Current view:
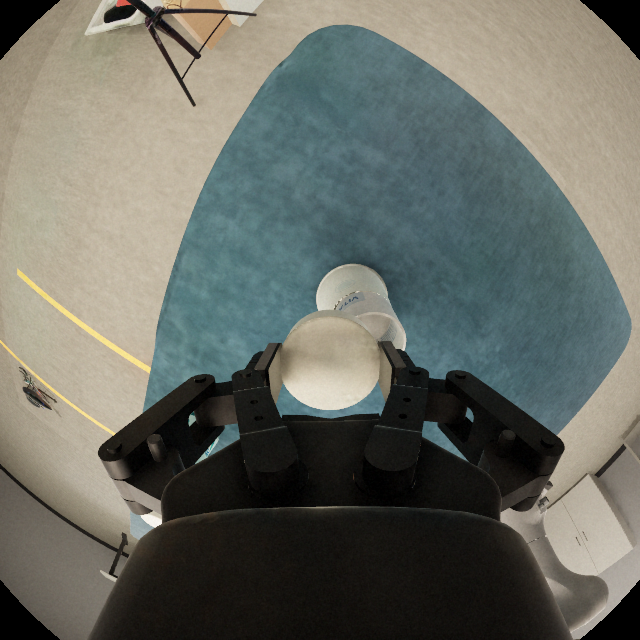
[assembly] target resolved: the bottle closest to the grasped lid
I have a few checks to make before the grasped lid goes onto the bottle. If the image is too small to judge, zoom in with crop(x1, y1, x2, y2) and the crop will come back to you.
crop(220, 180, 500, 460)
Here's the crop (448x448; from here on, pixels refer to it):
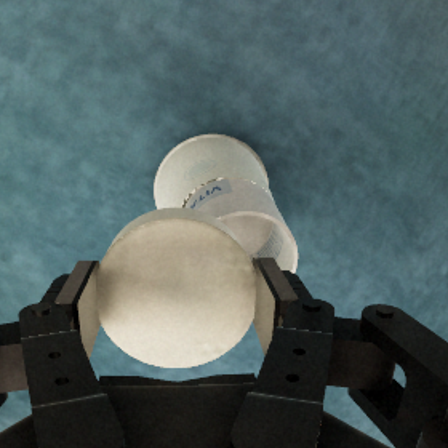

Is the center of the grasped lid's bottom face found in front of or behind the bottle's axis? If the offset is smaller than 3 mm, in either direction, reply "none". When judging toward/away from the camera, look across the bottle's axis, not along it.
In front

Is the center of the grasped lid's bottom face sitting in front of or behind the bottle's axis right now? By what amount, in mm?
14.2 mm in front

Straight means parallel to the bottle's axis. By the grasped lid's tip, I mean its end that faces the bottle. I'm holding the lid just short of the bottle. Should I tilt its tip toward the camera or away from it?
Toward the camera.

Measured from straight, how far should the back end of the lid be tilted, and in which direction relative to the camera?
8.9°, away from the camera

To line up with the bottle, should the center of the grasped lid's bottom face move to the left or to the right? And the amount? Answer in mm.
26.9 mm right

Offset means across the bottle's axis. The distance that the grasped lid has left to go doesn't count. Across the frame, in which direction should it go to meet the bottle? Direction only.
right

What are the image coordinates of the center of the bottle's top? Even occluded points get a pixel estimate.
(243, 263)

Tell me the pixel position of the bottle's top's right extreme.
(298, 252)

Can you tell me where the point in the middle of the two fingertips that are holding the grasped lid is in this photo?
(176, 289)

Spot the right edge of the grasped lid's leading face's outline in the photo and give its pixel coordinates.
(247, 263)

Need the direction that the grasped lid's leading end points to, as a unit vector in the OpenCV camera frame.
[0.03, -0.27, 0.96]

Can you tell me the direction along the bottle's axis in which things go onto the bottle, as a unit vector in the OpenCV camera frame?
[0.01, -0.41, 0.91]

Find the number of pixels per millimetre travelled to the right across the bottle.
2.3

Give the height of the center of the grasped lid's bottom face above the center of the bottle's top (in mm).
24.6

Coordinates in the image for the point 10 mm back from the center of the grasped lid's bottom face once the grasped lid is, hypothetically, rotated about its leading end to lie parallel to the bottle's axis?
(176, 292)

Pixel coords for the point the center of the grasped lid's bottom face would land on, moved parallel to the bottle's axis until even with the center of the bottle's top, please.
(174, 247)

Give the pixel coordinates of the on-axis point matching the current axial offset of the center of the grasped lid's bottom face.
(253, 295)
